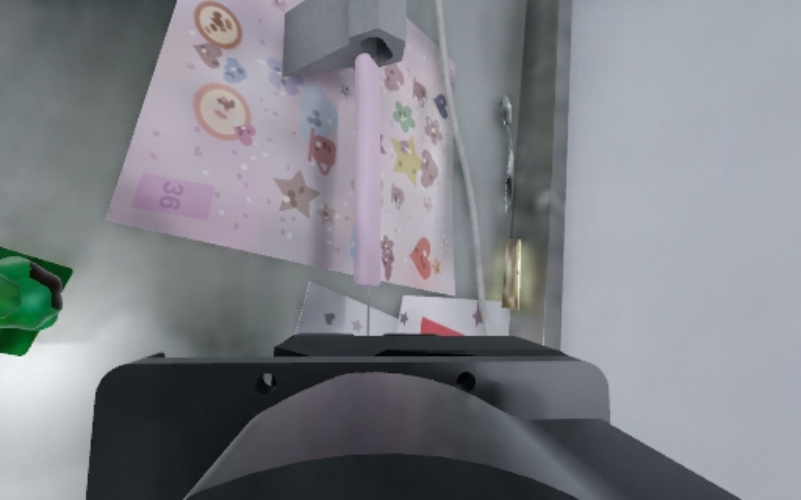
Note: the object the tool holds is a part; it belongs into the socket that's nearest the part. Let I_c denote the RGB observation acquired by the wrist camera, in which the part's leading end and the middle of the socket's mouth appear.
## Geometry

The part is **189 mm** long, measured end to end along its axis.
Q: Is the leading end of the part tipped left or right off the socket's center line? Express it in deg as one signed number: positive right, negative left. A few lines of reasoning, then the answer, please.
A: Leading end at x=368, y=60
50 mm back along its center line: x=366, y=160
If it were straight, that would be at x=366, y=161
The difference has a component of 0.3 px right
At about 2.17 px/mm, that's 0.3 / 2.17 = 0.1 mm
Its tail end leans asin(0.1 / 50) = 0° that way
Answer: 0
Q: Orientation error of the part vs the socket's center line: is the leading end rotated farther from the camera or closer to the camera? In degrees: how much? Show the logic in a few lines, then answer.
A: If it were straight, the part would be seen about 57° from end-on
It's seen about 55° from end-on
Its tail end leans 57 - 55 = 2° closer to the camera, so its leading end points farther from the camera
Answer: 2° farther
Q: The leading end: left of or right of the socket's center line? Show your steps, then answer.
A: Leading end at x=368, y=60, socket at x=376, y=49
Gap along the axis ≈ 7.7 mm
Pushed straight in, it lands at x=368, y=45
Its miss has a component of 8.7 px left
Scale that way ≈ 2.07 px/mm
Offset = 8.7 / 2.07 = 4.2 mm
Answer: left
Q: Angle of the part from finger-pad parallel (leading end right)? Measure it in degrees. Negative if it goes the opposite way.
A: -1
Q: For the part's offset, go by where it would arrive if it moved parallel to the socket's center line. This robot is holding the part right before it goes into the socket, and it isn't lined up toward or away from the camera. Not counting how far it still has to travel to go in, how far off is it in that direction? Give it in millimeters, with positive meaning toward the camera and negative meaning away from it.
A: +2.6 mm
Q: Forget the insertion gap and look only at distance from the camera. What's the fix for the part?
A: Move it away from the camera.
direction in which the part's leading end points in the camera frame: [0.00, -0.99, 0.14]
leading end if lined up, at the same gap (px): x=376, y=64
